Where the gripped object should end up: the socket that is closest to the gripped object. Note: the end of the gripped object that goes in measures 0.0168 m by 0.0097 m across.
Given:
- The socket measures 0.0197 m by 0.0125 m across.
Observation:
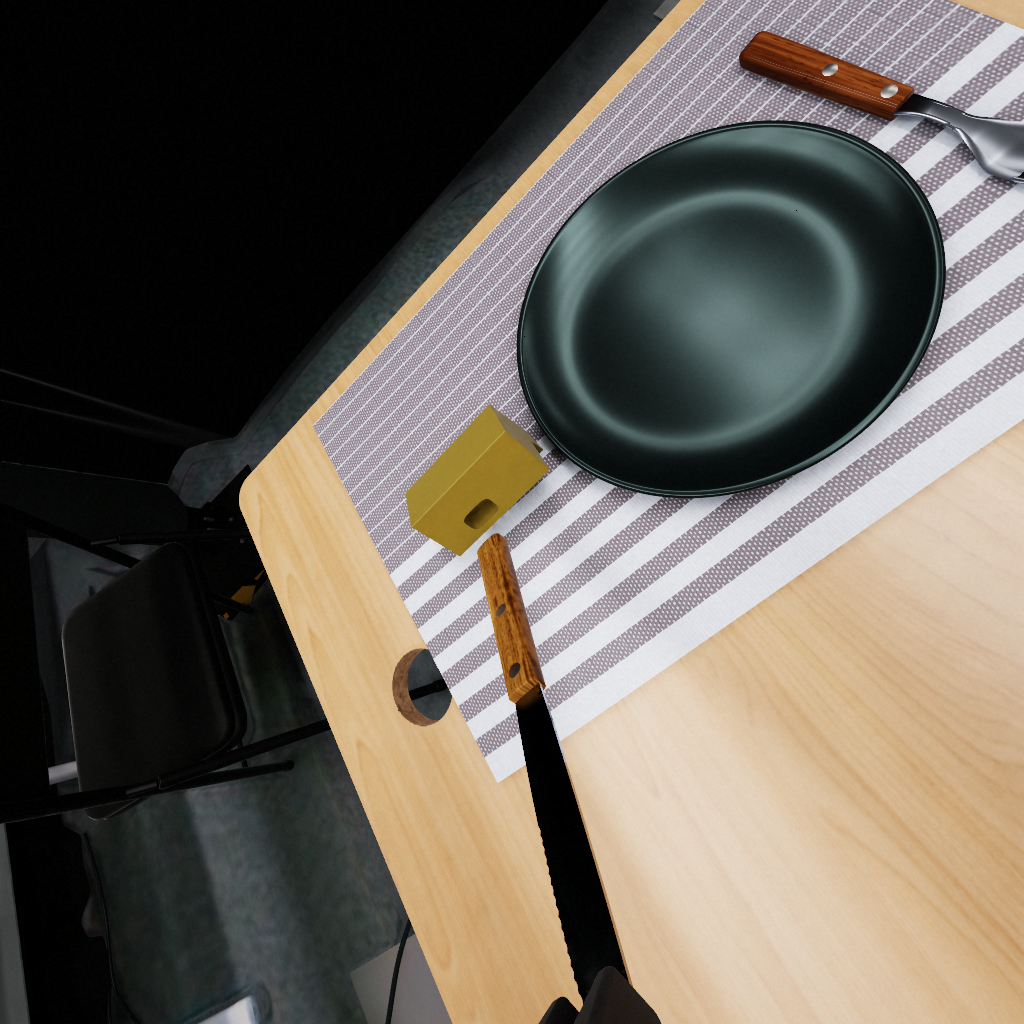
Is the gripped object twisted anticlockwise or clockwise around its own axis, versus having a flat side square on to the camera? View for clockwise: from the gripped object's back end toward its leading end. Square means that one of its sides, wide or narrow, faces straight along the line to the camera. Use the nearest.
Anticlockwise
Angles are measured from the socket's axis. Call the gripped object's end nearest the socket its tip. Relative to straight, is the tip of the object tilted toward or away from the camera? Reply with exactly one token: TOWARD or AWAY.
AWAY
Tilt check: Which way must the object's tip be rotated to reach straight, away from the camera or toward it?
The tip must be rotated 6° toward the camera.
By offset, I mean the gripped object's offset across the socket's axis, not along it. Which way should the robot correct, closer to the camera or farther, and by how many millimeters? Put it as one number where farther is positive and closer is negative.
-6.7 mm
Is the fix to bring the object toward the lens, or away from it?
Toward the lens, 6.7 mm.
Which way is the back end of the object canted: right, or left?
It's canted left.
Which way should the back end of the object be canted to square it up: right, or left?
It should be canted right.
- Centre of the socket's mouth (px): (481, 514)
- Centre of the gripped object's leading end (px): (491, 543)
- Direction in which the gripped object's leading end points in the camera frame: [-0.18, -0.49, 0.86]
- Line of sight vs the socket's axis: 36 degrees
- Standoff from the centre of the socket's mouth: 18.6 mm
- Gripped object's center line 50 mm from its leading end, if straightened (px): (516, 610)
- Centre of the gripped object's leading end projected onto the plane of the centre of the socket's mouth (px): (483, 523)
